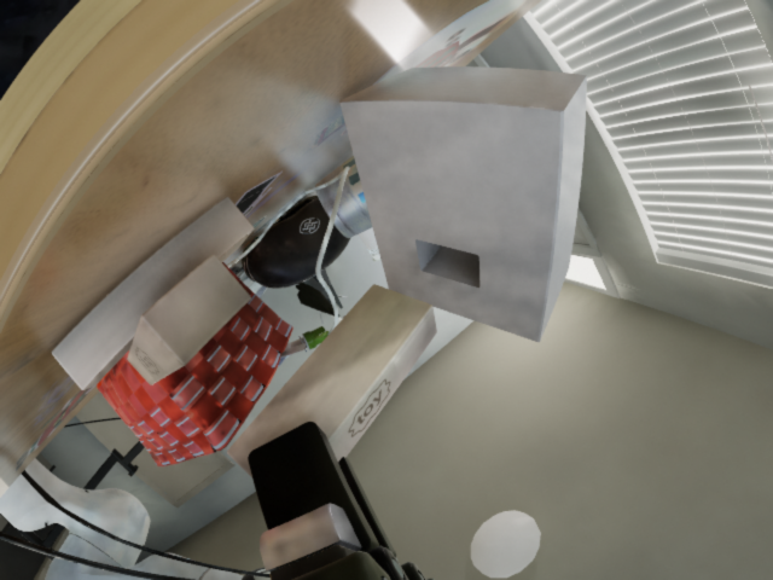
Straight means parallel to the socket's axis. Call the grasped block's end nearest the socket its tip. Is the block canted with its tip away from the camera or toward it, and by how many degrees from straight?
Tip toward the camera, 2°
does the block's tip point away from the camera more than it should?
no
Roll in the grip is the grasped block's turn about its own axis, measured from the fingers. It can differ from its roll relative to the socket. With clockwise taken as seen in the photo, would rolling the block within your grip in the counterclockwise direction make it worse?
No
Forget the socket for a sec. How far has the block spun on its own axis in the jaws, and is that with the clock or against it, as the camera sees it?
5 degrees with the clock
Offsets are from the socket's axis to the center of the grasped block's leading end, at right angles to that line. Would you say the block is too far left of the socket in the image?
Yes
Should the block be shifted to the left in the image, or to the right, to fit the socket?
It should be shifted to the right.
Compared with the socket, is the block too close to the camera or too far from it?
Too far
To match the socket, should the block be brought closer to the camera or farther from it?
Closer
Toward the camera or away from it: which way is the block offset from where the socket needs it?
Away
